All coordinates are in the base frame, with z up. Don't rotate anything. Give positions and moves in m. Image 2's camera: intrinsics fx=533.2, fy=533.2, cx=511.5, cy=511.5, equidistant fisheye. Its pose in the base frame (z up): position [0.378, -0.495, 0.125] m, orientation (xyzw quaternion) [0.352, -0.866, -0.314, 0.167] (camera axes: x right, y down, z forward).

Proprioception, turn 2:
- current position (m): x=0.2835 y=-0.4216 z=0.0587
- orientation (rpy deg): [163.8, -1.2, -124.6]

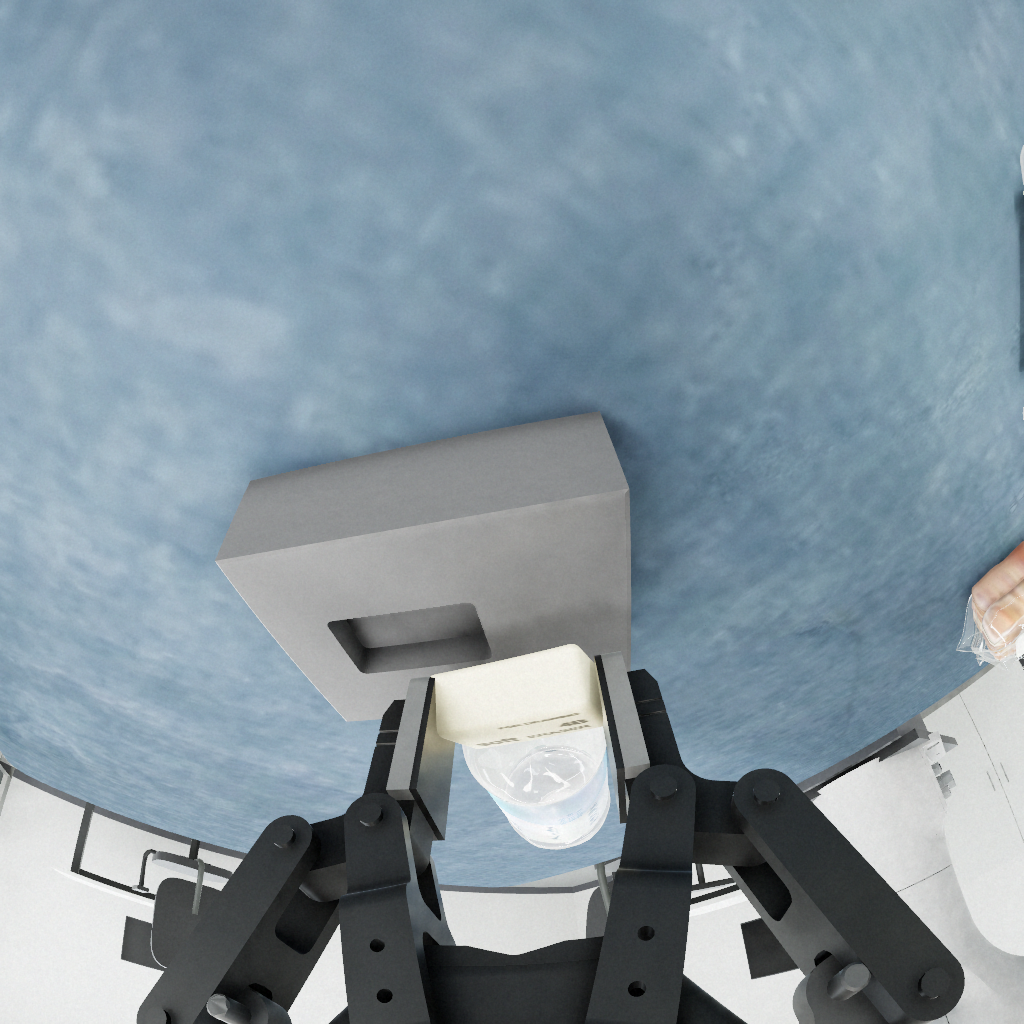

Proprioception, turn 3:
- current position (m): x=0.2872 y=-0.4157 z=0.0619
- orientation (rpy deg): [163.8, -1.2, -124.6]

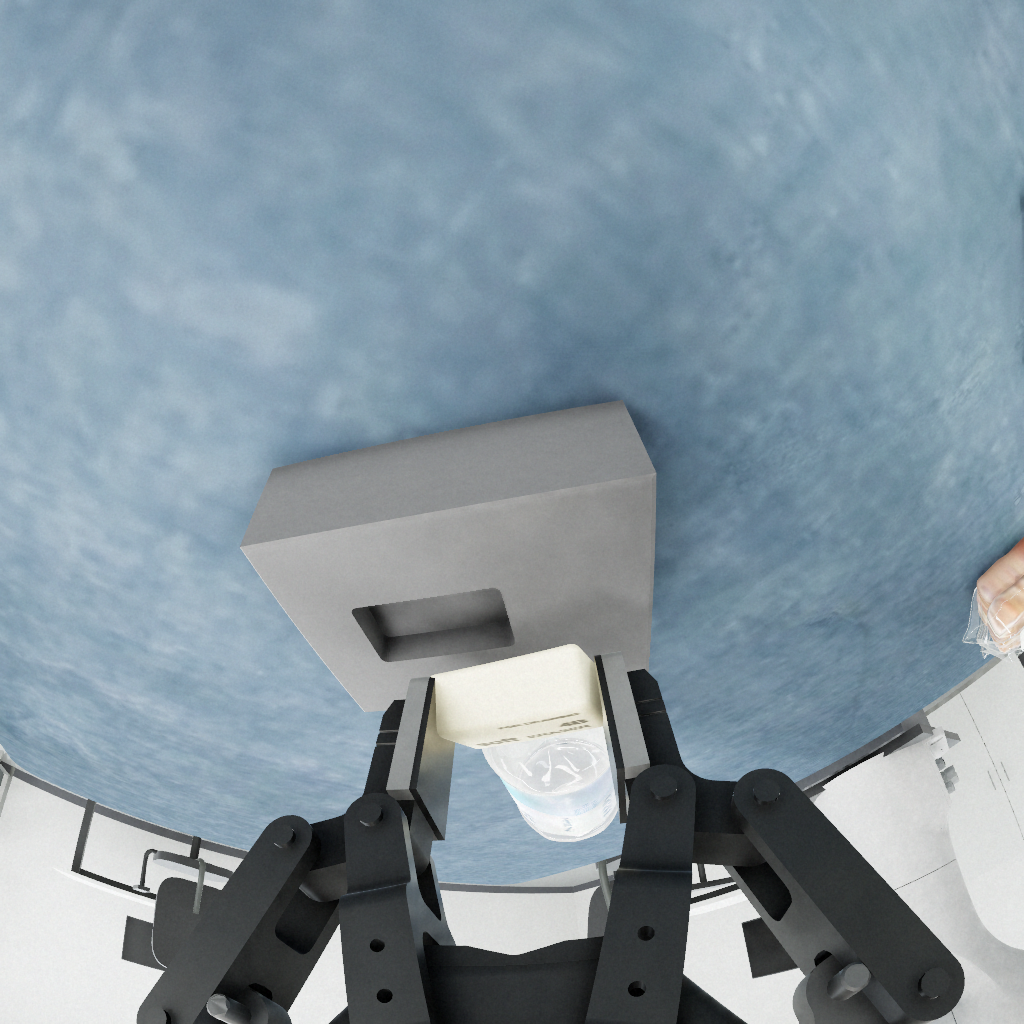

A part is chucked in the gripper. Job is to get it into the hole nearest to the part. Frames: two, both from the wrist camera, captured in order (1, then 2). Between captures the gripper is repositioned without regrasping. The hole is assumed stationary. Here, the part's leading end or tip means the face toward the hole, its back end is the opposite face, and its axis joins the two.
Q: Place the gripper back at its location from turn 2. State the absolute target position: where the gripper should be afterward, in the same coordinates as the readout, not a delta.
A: x=0.2835 y=-0.4216 z=0.0587
